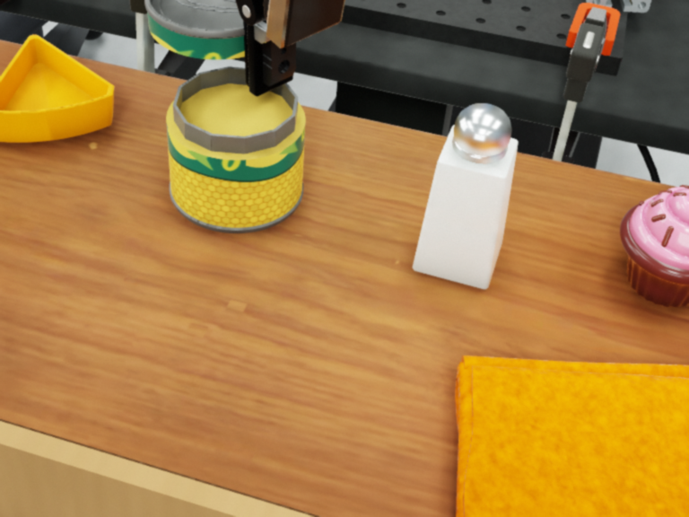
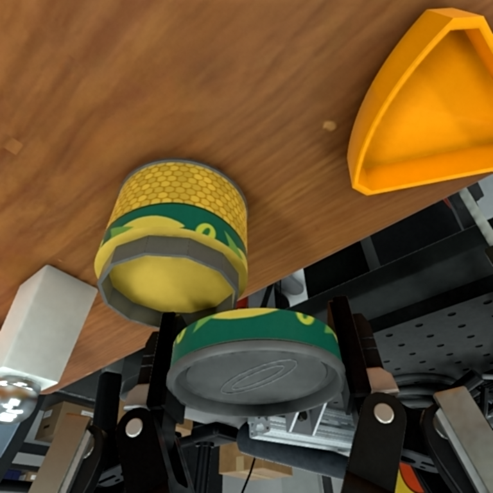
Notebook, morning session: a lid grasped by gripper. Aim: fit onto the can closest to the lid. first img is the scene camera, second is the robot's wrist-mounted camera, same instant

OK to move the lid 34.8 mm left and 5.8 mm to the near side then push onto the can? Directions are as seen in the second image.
Yes. It's already straight, so go ahead.
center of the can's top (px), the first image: x=236, y=100
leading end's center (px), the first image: x=218, y=22
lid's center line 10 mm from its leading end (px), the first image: x=217, y=2
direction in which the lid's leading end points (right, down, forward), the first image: [-0.04, 0.72, 0.69]
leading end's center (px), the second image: x=255, y=352
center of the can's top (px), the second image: x=170, y=297
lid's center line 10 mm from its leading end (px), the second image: x=256, y=378
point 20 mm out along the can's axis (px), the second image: x=162, y=344
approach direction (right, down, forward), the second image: [-0.01, -0.75, 0.67]
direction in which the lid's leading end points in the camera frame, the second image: [-0.02, -0.73, 0.68]
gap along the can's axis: 19.5 mm
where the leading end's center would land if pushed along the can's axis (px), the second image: x=254, y=308
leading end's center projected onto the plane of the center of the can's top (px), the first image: x=218, y=58
